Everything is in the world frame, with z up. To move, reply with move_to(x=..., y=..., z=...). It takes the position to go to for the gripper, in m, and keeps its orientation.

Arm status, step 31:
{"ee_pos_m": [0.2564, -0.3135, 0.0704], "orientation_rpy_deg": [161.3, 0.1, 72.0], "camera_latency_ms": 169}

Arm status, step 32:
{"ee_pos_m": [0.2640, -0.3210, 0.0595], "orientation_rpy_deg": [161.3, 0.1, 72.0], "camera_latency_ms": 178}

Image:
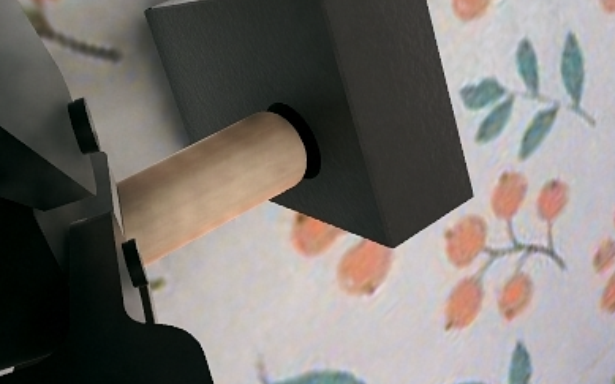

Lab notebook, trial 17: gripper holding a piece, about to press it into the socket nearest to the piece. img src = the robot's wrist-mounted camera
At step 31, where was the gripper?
[0.2564, -0.3135, 0.0704]
